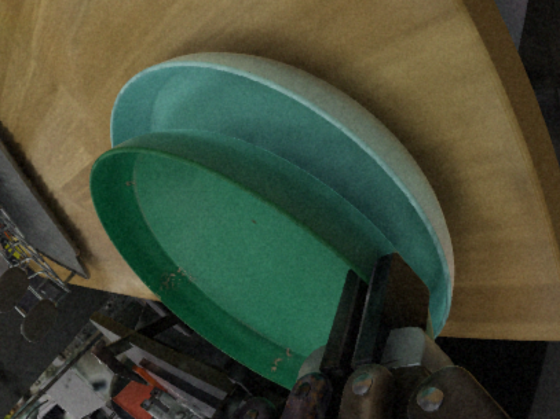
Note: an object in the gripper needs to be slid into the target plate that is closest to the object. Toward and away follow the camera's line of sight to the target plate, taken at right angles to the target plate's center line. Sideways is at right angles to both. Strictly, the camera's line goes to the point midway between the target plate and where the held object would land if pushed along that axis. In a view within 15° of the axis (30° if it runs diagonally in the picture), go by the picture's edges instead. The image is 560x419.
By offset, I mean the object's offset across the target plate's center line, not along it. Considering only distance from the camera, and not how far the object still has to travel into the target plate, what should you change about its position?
Move it closer to the camera
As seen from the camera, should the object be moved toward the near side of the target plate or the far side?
near
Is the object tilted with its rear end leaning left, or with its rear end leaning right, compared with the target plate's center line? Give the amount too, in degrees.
right, 1°
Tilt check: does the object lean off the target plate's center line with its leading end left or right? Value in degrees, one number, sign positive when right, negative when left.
-1
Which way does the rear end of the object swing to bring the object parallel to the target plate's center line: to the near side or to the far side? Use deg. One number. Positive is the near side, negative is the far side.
0
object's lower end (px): (264, 272)
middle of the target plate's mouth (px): (253, 244)
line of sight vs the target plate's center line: 63°
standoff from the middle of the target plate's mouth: 2.2 mm
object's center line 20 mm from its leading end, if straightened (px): (241, 303)
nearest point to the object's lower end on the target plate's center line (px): (251, 248)
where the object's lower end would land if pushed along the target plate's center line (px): (267, 269)
